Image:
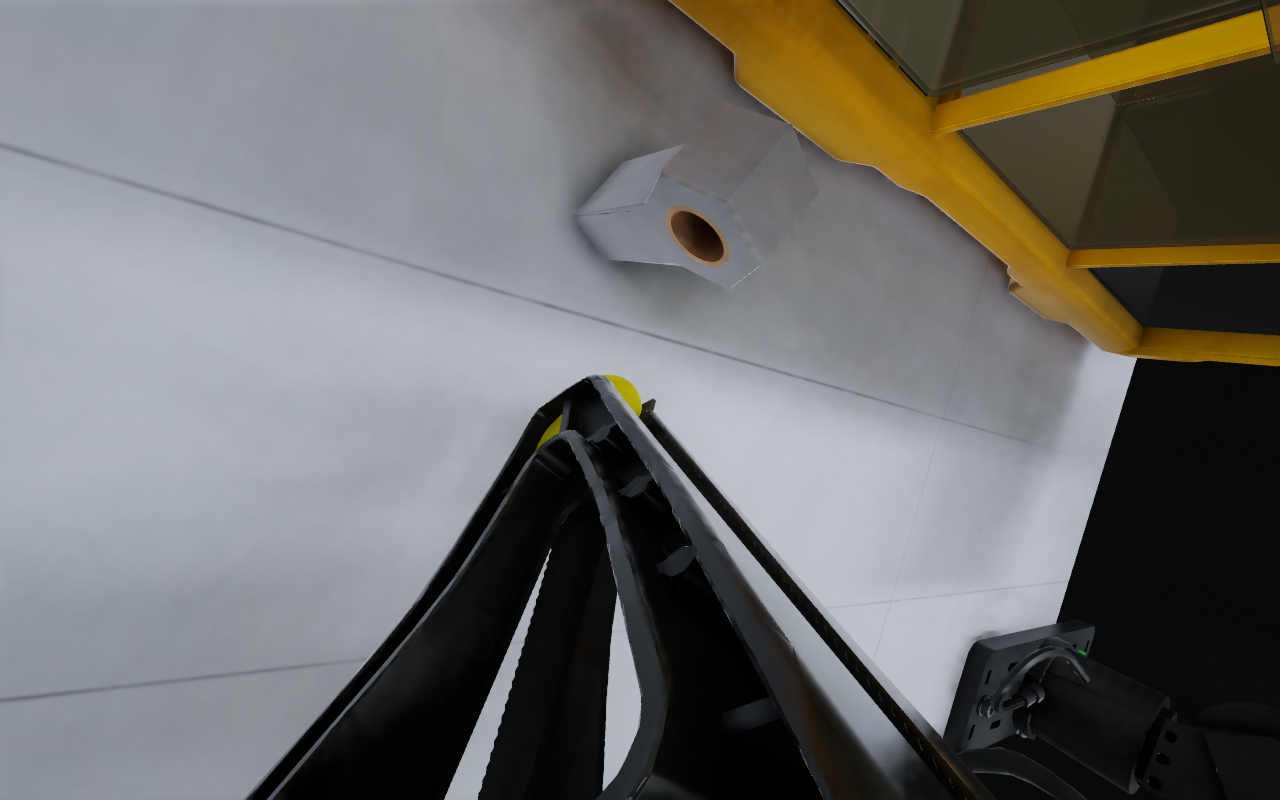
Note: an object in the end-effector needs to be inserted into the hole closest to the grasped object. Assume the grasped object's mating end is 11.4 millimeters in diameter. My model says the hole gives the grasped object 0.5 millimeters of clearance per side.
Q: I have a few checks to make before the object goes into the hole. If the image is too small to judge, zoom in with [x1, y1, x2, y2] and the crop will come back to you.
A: [560, 180, 870, 490]
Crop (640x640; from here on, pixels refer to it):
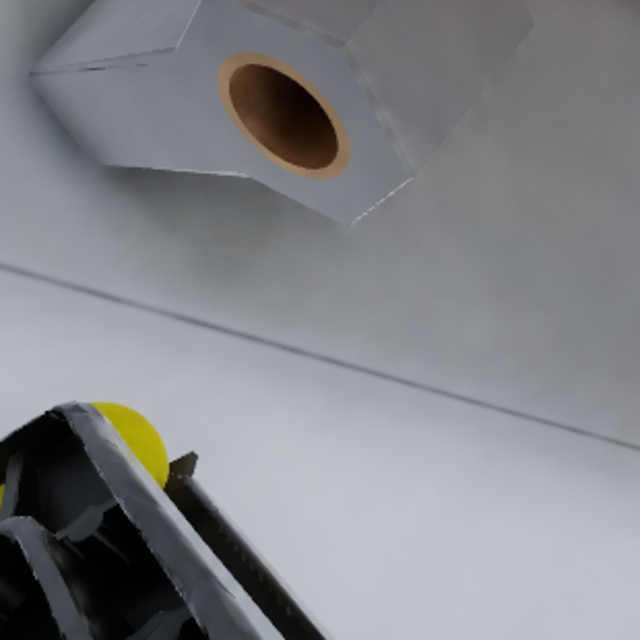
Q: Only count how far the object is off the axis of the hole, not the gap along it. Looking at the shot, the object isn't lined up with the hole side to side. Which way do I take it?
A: Left
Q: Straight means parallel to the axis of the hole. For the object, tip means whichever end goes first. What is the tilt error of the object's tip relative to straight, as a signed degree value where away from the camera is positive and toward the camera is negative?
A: -2°
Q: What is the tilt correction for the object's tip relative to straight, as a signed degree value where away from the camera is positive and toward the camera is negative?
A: +2°
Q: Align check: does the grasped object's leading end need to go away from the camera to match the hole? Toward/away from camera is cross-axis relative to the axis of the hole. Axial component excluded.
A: Yes
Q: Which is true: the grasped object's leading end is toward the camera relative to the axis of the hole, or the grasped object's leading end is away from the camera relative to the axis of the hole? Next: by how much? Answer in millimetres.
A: Toward, 6 mm
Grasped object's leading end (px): [142, 417]
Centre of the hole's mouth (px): [282, 118]
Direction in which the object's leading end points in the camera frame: [0.60, -0.77, 0.19]
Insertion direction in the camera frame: [0.61, -0.76, 0.22]
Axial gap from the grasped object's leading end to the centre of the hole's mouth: 32 mm
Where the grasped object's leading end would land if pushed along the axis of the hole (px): [366, 142]
